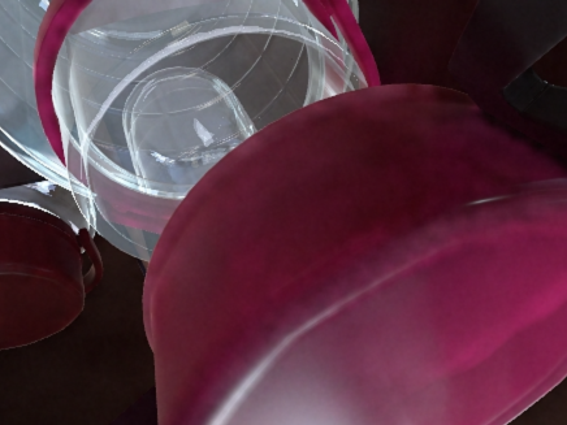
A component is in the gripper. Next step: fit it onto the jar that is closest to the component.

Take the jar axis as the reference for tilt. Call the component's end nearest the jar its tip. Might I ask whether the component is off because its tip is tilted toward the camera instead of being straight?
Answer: No
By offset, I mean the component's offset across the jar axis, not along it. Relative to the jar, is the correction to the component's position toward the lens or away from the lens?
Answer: Toward the lens
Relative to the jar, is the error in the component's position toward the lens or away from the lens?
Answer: Away from the lens
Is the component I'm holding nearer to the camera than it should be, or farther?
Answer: It's farther than it should be.
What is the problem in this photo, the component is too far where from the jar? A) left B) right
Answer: B
